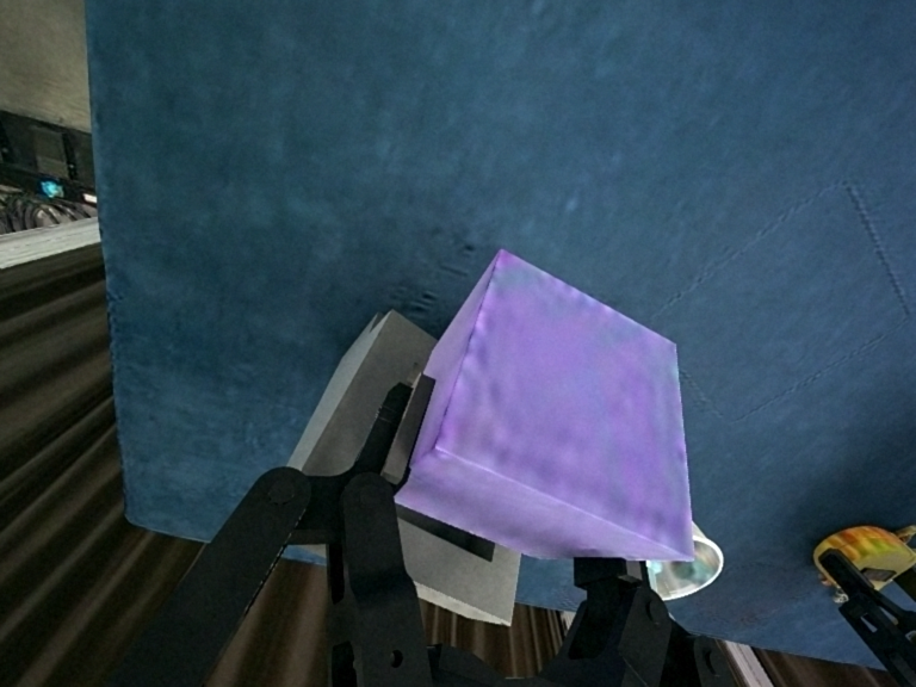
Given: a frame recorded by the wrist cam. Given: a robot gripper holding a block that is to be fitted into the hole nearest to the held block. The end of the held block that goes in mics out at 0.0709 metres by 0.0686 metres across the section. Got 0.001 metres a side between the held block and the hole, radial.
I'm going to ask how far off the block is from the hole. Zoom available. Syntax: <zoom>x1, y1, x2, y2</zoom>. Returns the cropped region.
<zoom>290, 207, 770, 687</zoom>
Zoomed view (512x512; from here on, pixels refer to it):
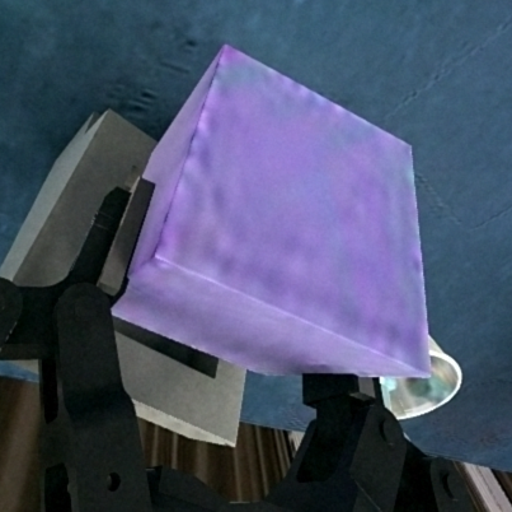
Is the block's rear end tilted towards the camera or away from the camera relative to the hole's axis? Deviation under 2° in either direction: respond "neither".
towards
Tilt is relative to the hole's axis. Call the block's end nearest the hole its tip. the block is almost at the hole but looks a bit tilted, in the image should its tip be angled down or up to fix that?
its tip should be angled up.
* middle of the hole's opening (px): (171, 265)
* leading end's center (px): (201, 254)
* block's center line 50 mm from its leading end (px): (267, 215)
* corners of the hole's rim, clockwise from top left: (132, 164), (241, 236), (214, 380), (68, 308)
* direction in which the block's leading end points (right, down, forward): [-0.36, 0.47, 0.81]
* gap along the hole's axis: 23.7 mm
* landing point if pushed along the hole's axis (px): (170, 265)
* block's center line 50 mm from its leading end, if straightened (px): (297, 221)
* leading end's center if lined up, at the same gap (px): (203, 254)
